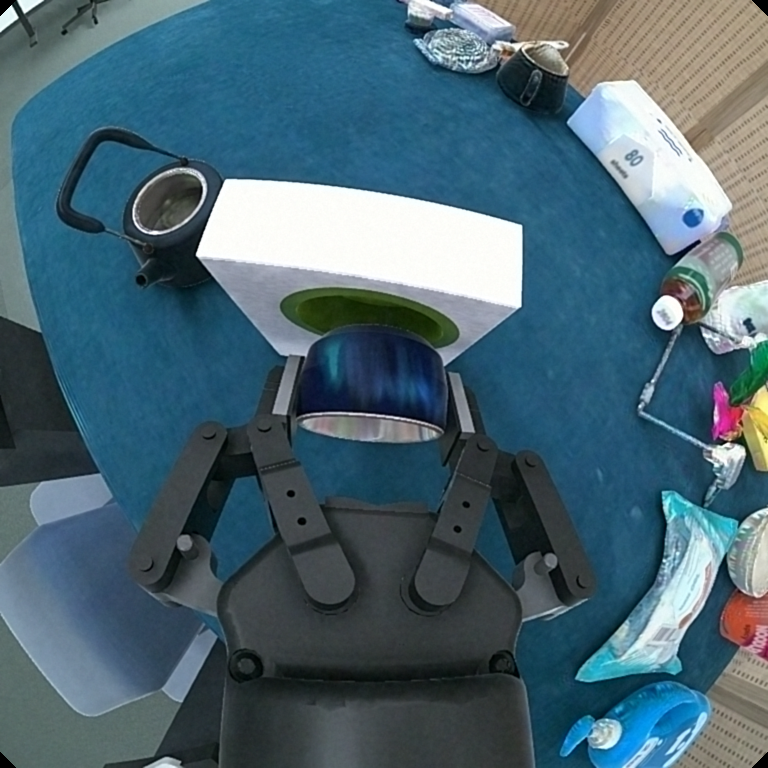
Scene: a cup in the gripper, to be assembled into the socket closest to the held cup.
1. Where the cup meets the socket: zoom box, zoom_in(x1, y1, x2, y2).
zoom_in(220, 200, 530, 510)
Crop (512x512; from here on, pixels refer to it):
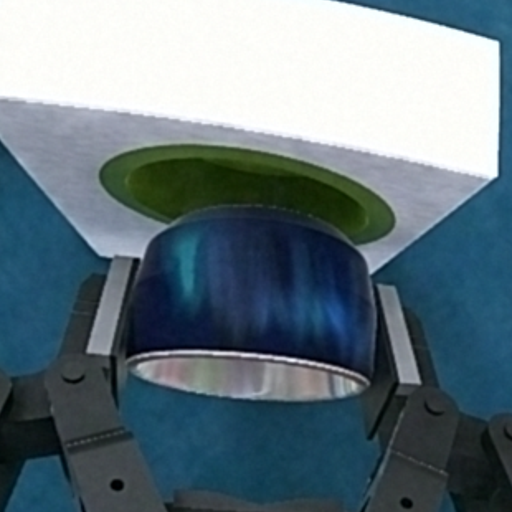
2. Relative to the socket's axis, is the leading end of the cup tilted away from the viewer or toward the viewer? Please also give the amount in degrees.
8 deg away
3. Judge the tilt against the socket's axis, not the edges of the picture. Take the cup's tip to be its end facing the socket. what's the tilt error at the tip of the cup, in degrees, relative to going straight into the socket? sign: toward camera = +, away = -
-8°
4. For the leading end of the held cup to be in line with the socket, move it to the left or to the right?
left
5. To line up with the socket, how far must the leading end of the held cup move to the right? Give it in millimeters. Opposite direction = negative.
-5.0
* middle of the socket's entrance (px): x=245, y=207
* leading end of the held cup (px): x=258, y=244
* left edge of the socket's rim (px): x=126, y=188
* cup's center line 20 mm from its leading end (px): x=252, y=317
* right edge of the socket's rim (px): x=365, y=227
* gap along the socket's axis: 8.8 mm
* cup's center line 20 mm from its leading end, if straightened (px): x=246, y=318
